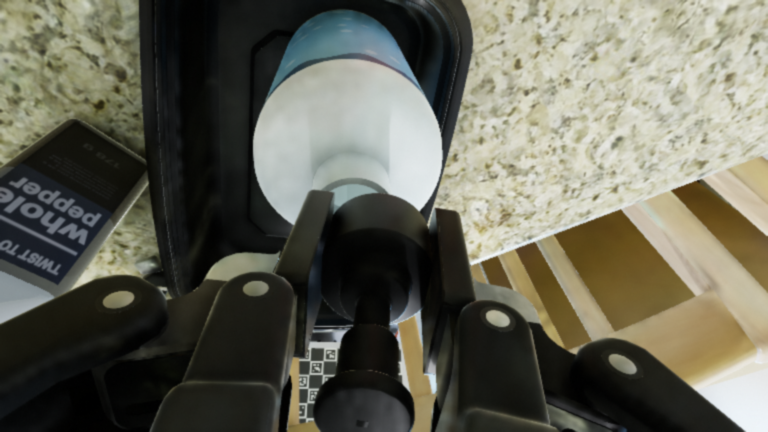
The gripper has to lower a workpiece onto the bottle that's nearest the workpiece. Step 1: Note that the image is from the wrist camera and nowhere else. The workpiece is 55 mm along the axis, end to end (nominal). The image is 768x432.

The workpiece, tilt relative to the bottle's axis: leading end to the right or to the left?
right
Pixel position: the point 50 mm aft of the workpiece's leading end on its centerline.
(365,392)
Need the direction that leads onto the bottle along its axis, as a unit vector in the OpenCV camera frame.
[-0.09, -0.57, 0.82]
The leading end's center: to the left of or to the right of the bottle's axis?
right
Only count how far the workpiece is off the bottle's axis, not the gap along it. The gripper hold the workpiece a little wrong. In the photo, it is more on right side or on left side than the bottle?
Right side
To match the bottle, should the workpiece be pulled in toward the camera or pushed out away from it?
Pulled in
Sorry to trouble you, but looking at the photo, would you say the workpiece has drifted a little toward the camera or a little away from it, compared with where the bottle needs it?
away
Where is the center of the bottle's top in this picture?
(353,215)
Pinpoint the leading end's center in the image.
(378,238)
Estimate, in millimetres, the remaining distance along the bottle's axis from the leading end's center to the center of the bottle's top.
8.8 mm
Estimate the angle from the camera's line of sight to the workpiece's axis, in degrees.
31°
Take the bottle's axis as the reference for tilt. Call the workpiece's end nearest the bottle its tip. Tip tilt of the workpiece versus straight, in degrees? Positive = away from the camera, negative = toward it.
+7°
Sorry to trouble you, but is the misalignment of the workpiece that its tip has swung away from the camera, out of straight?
Yes
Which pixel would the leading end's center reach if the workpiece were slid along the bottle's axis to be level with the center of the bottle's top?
(376,219)
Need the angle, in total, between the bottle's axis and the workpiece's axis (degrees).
10°
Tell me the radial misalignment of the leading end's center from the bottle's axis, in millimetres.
6.8 mm
